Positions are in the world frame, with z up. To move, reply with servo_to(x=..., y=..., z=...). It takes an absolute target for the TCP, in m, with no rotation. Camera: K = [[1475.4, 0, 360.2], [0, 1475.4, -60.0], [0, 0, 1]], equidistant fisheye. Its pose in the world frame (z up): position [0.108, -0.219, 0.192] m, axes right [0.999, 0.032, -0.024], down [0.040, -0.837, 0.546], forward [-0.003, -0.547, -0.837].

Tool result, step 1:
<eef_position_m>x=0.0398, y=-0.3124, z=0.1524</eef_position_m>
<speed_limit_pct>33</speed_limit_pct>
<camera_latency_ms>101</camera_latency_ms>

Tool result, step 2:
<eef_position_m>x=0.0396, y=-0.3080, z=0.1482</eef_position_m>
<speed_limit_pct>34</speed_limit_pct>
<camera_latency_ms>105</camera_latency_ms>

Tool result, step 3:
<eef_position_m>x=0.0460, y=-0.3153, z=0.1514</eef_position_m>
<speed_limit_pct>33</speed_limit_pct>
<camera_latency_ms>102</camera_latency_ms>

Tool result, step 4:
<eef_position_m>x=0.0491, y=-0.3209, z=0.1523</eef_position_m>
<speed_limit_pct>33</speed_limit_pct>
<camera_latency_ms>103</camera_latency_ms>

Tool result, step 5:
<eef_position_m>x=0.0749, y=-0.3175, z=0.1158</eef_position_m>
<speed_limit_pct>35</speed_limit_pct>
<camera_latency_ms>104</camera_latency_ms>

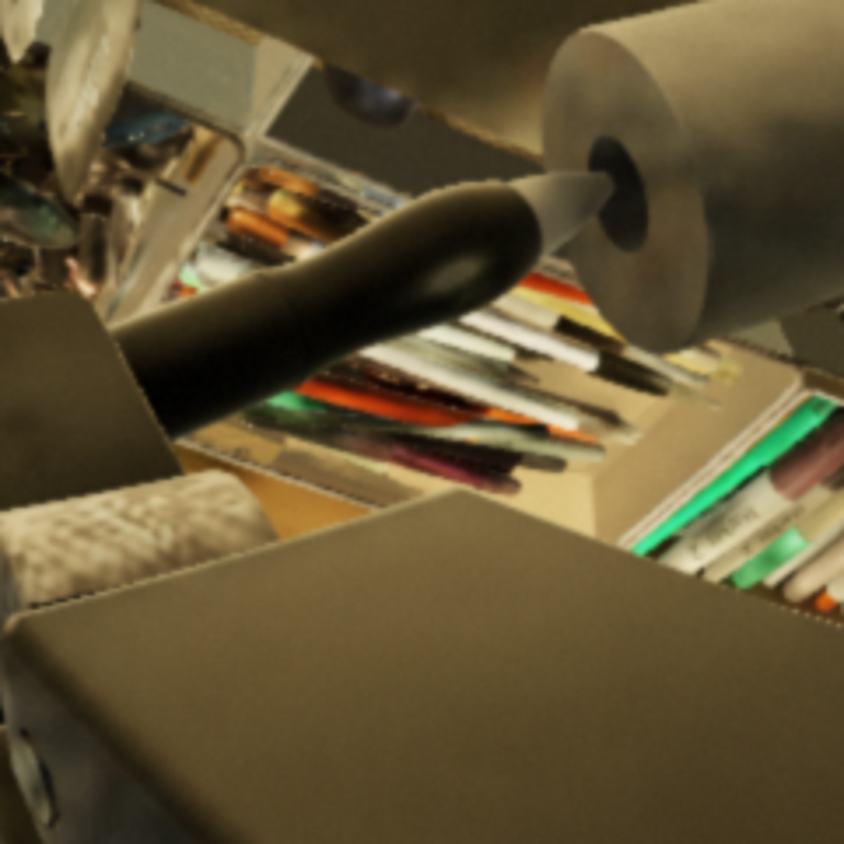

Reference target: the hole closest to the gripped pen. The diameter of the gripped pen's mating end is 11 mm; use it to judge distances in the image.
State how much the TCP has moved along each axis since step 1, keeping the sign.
x=0.0351, y=-0.0051, z=-0.0366

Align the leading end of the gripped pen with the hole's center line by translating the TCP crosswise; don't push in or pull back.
servo_to(x=0.0755, y=-0.3183, z=0.1172)
